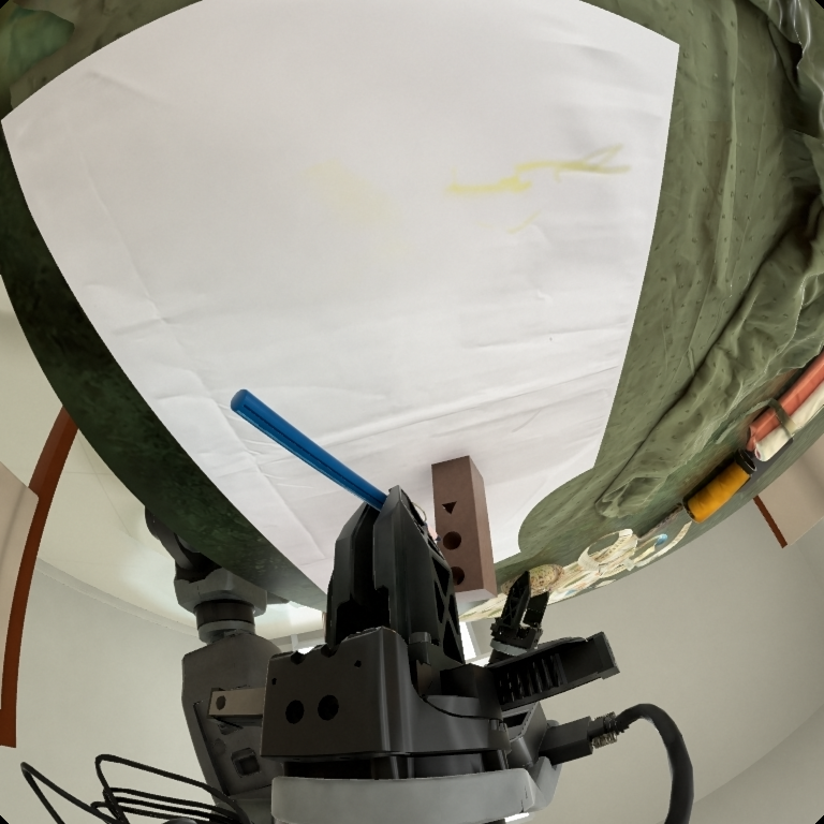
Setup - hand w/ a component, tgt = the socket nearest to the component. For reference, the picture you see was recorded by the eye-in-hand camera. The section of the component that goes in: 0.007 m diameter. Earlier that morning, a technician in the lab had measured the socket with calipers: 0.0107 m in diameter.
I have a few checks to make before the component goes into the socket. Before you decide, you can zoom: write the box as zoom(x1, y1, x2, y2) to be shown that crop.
zoom(390, 490, 500, 600)
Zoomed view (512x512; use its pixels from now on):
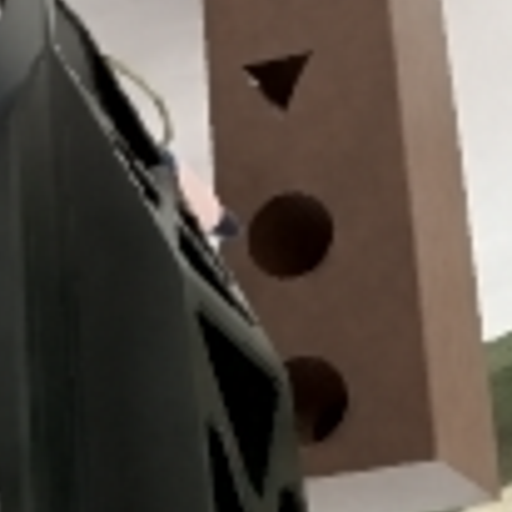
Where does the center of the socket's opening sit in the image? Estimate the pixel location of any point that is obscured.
(290, 235)
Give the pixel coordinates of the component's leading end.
(233, 233)
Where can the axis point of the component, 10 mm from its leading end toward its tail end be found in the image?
(195, 208)
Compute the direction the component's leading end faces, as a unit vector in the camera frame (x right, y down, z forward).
[0.46, 0.52, 0.72]
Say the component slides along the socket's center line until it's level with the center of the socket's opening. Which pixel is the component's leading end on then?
(275, 267)
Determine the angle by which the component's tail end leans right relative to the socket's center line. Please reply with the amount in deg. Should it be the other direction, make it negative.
-4
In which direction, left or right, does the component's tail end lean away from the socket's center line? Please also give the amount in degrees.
left, 4 degrees
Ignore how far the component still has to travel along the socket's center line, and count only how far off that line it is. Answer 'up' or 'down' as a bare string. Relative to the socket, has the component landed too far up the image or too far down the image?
down
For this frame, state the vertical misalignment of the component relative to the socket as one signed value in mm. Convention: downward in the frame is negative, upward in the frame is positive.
-3.7 mm
